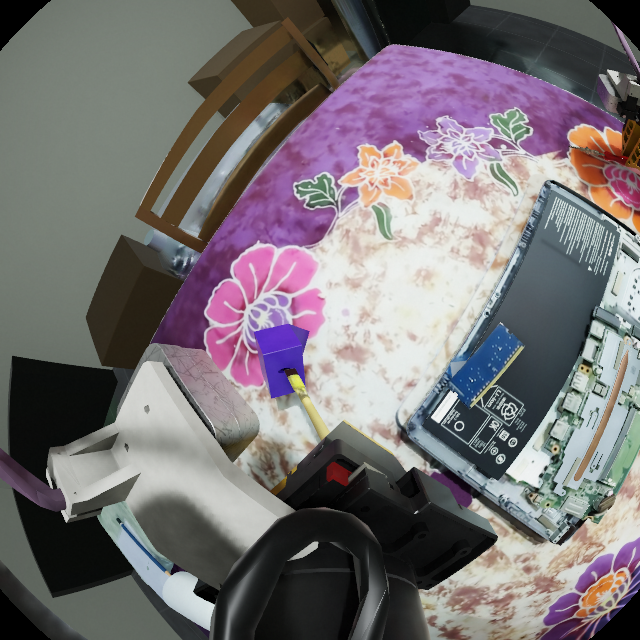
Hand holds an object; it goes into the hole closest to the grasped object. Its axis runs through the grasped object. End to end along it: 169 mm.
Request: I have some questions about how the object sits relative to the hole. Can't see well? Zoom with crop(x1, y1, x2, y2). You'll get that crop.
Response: crop(240, 330, 340, 430)
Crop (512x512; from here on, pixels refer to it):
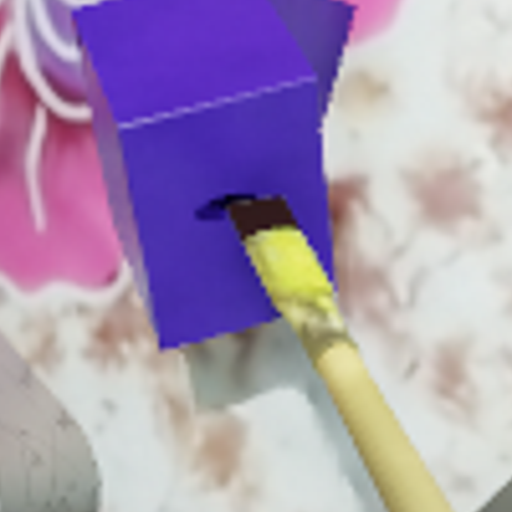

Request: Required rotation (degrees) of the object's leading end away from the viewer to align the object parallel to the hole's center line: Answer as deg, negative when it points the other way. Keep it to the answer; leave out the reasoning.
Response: -1.1

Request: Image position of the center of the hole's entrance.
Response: x=227, y=207

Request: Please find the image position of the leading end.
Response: x=254, y=203

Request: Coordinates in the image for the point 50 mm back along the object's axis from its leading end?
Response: x=359, y=401

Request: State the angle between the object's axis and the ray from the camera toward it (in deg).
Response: 39.3°

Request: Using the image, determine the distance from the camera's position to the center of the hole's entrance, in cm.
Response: 25.1 cm

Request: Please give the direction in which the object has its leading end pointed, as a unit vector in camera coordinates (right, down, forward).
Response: [-0.37, -0.42, 0.82]

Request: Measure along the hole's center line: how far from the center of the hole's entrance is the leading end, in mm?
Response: 4.2 mm

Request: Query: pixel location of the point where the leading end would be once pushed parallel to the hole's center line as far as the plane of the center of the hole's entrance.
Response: x=247, y=189
